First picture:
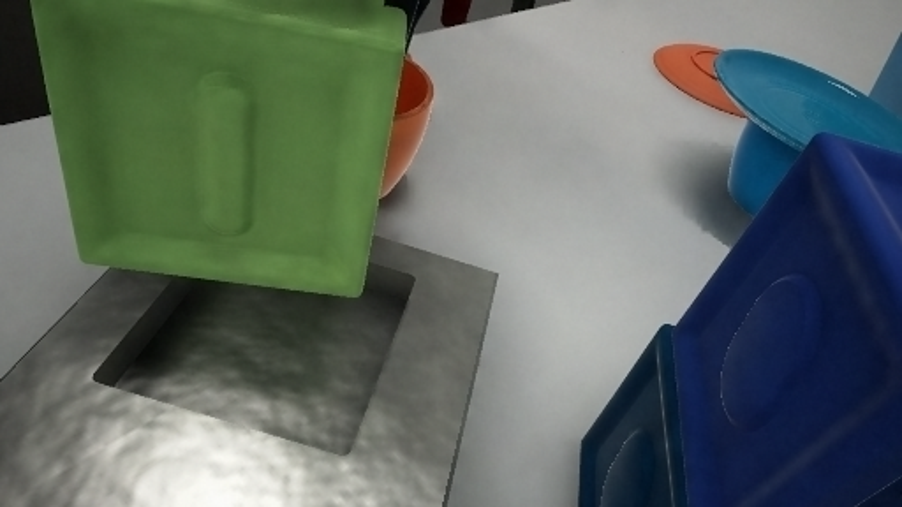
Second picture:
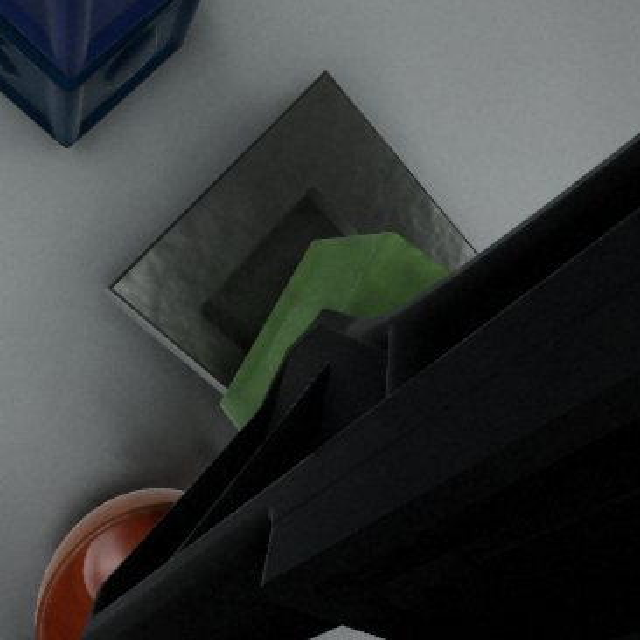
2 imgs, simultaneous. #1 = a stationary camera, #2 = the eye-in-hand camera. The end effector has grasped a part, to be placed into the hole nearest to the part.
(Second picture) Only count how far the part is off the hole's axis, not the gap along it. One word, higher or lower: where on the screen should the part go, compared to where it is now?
higher

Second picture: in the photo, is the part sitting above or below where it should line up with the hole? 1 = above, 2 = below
2

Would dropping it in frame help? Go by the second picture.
No

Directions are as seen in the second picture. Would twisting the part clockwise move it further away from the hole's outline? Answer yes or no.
No

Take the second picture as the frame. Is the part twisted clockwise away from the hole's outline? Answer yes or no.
No

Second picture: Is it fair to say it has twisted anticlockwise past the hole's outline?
Yes

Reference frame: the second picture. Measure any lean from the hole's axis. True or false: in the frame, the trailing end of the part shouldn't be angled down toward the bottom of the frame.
True

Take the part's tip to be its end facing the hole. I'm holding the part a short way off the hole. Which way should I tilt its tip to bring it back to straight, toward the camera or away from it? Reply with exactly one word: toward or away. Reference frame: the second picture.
toward
